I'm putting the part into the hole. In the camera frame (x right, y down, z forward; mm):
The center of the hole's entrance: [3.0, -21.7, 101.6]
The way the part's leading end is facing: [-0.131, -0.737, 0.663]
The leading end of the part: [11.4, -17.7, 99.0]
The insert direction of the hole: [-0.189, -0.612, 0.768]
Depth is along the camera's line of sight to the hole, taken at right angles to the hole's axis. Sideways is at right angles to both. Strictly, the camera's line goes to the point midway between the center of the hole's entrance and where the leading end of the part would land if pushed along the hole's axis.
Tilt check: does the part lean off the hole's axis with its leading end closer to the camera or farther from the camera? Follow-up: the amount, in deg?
7° closer

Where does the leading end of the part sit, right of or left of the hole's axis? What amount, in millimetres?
5.9 mm right

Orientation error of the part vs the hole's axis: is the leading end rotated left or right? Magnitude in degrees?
7° right

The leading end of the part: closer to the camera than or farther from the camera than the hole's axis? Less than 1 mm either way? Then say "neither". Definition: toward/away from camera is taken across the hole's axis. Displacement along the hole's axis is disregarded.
Farther
